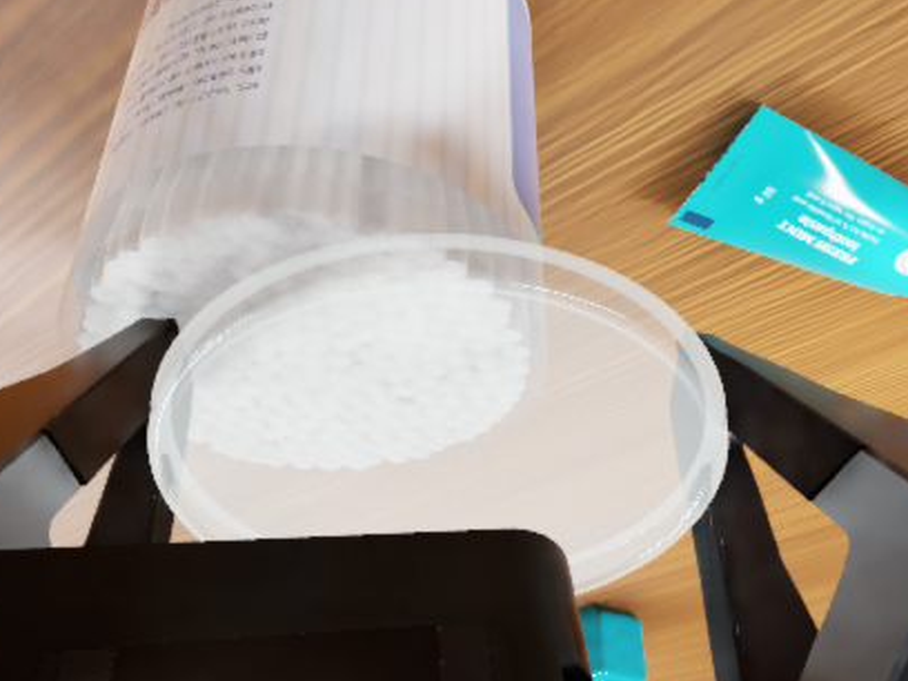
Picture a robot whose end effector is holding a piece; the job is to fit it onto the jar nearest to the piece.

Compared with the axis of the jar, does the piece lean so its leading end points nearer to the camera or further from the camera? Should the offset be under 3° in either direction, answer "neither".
further
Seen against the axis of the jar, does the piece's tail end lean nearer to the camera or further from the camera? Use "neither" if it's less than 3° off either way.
nearer
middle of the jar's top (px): [307, 366]
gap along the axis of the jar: 0.0169 m
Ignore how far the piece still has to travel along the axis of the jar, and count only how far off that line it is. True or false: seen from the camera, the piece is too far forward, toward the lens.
True
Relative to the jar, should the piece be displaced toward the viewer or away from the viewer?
Away from the viewer
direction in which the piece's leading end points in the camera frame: [-0.01, -0.73, 0.68]
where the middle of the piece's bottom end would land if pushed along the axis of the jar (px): [442, 345]
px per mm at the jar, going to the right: 6.4
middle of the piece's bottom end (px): [439, 442]
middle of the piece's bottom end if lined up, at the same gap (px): [297, 461]
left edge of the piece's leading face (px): [153, 426]
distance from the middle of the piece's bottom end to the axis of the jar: 0.0220 m
